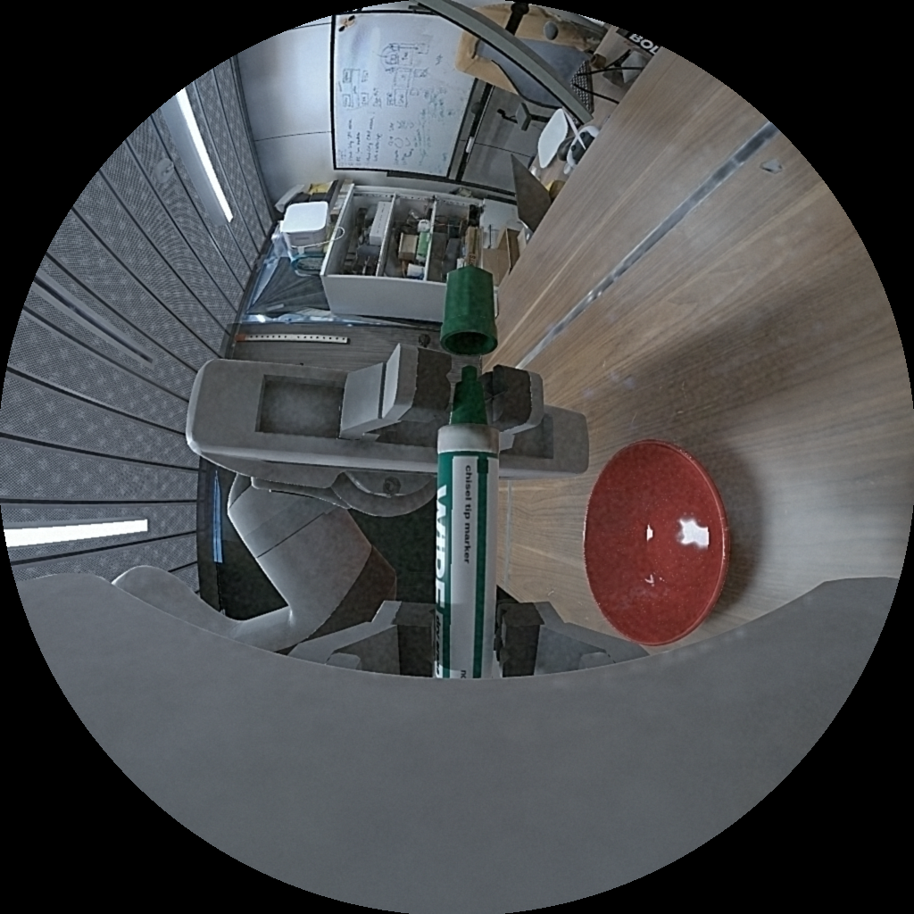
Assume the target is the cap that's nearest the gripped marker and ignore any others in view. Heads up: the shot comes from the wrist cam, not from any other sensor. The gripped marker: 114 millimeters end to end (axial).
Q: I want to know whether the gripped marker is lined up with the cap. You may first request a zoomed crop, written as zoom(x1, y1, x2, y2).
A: zoom(360, 290, 580, 510)
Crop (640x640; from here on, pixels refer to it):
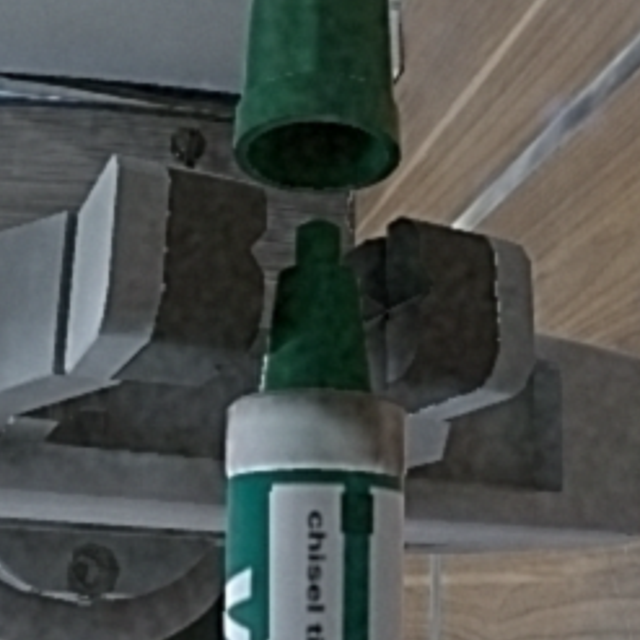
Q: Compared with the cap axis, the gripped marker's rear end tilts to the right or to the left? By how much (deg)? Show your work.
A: Leading end at (318, 212)
30 mm back along its center line: (315, 513)
If it were straight, that would be at (312, 512)
The difference has a component of 3.6 px to the right
At about 10.81 px/mm, that's 3.6 / 10.81 = 0.3 mm
Its rear end leans asin(0.3 / 30) = 1° that way, so its leading end points to the left
=> right, 1°
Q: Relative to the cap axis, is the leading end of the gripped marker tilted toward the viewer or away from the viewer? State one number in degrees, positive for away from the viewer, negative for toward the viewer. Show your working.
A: Leading end at (318, 212)
30 mm back along its center line: (315, 513)
If it were straight, that would be at (312, 512)
The difference has a component of 1.0 px away from the viewer
At about 1.31 px/mm, that's 1.0 / 1.31 = 0.8 mm
Its rear end leans asin(0.8 / 30) = 2° that way, so its leading end points toward the viewer
=> -2
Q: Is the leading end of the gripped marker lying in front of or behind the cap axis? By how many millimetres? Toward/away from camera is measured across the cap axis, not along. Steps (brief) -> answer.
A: Leading end at (318, 212), cap at (317, 157)
Gap along the axis ≈ 7.6 mm
Pushed straight in, it lands at (319, 146)
Its miss has a component of 10.7 px toward the viewer
Scale that way ≈ 4.63 px/mm
Offset = 10.7 / 4.63 = 2.3 mm
=> in front, 2.3 mm
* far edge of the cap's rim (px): (316, 188)
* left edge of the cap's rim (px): (246, 156)
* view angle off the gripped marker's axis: 66°
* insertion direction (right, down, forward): [0.03, -0.99, 0.15]
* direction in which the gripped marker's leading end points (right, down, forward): [0.02, -0.99, 0.12]
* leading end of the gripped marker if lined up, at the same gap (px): (316, 221)
